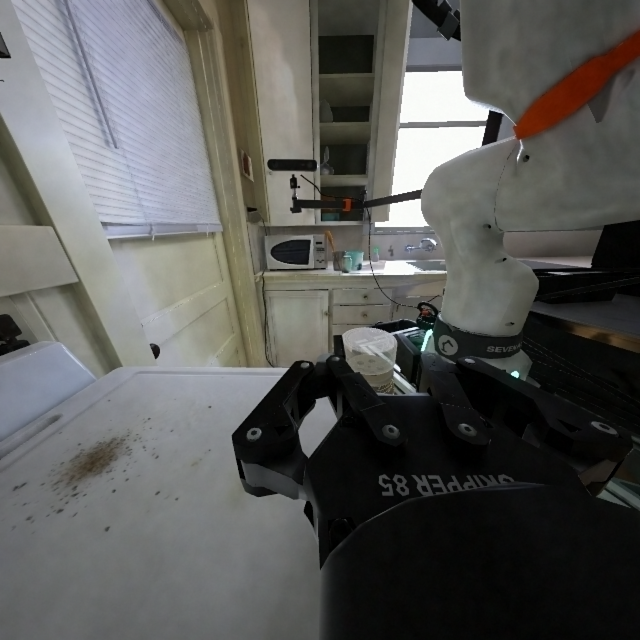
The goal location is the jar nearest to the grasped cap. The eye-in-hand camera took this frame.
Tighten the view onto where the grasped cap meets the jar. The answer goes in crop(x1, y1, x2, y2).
crop(300, 300, 400, 400)
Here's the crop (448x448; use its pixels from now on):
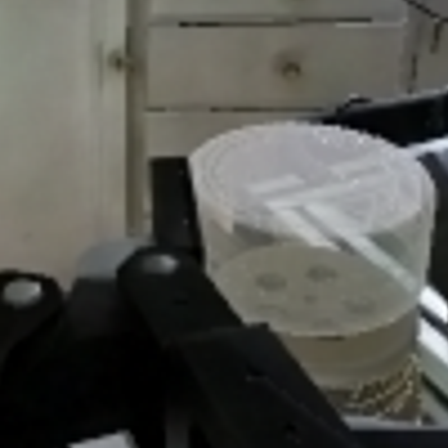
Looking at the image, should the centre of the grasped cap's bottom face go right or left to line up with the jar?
Right
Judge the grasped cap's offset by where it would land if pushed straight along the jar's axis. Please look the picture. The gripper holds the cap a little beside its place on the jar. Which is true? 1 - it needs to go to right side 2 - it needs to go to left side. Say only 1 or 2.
1
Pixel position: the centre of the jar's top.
(310, 299)
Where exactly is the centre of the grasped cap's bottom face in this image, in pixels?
(300, 259)
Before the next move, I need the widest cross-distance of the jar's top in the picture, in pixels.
217 px
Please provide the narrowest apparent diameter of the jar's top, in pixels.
125 px
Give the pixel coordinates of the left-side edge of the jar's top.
(205, 286)
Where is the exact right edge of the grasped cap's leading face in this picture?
(426, 273)
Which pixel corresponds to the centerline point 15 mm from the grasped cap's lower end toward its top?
(305, 188)
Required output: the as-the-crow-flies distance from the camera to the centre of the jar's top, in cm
18.0 cm
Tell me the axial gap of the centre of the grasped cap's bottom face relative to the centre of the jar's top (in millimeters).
9 mm
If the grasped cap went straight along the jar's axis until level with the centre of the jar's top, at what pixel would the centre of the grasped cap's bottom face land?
(297, 298)
